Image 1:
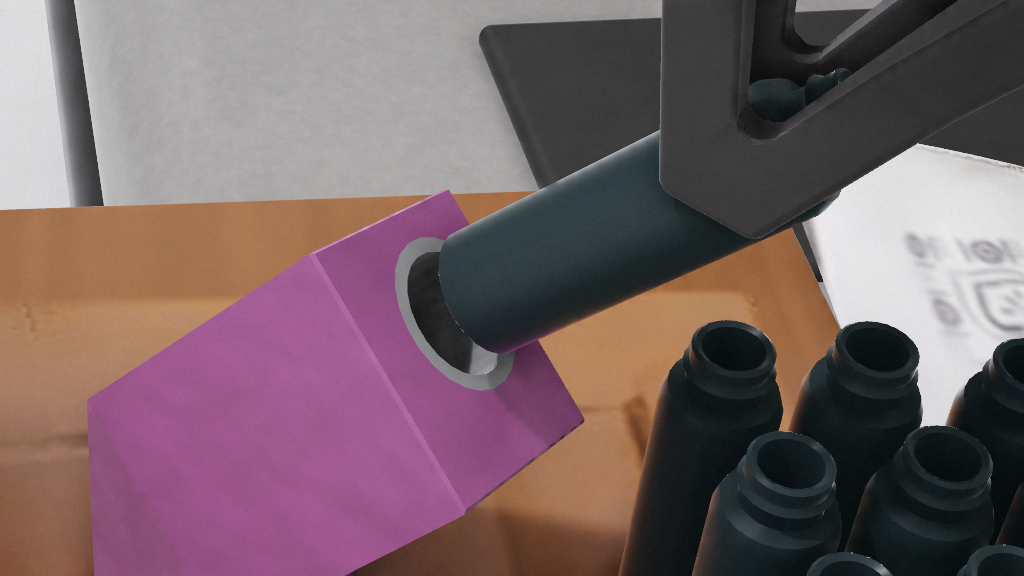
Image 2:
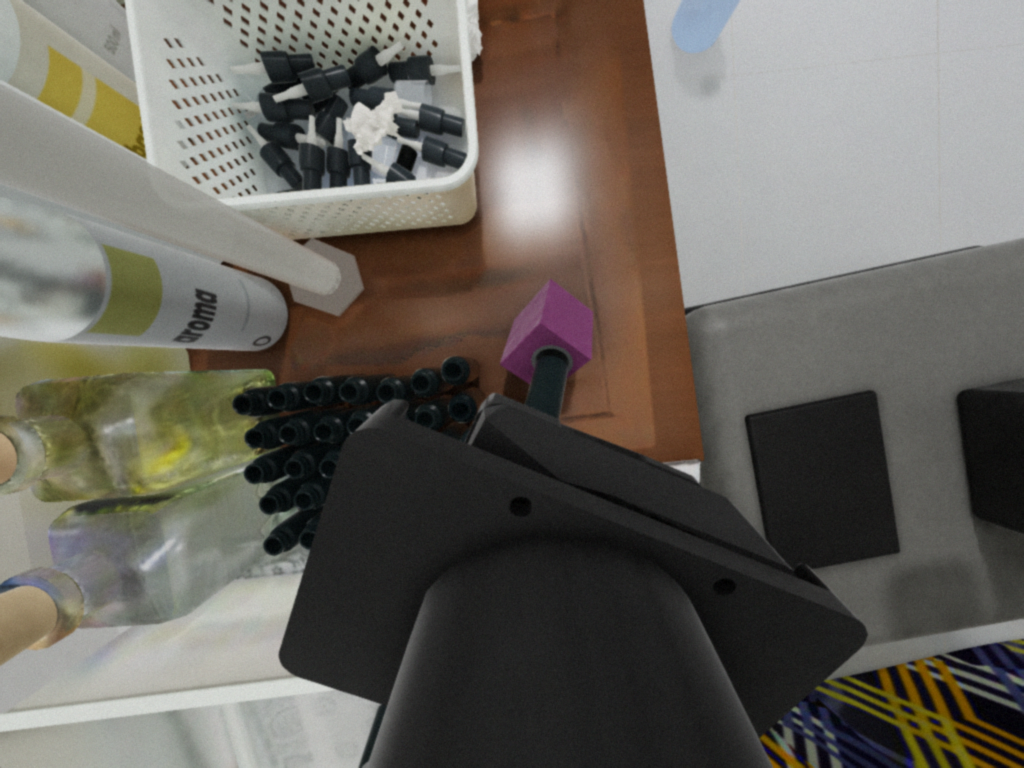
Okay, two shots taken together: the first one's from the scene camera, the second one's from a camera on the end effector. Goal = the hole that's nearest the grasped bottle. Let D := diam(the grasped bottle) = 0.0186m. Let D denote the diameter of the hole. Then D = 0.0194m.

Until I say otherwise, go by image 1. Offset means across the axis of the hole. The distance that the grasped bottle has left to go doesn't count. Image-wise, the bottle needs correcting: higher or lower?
Lower
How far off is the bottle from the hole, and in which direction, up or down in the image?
0.7 mm up
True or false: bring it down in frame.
True
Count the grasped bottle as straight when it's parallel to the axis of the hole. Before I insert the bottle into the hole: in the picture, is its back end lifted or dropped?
Dropped
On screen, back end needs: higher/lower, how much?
Higher, 5°
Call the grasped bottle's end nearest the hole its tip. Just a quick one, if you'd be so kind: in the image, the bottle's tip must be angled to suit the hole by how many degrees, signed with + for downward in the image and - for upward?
+5°
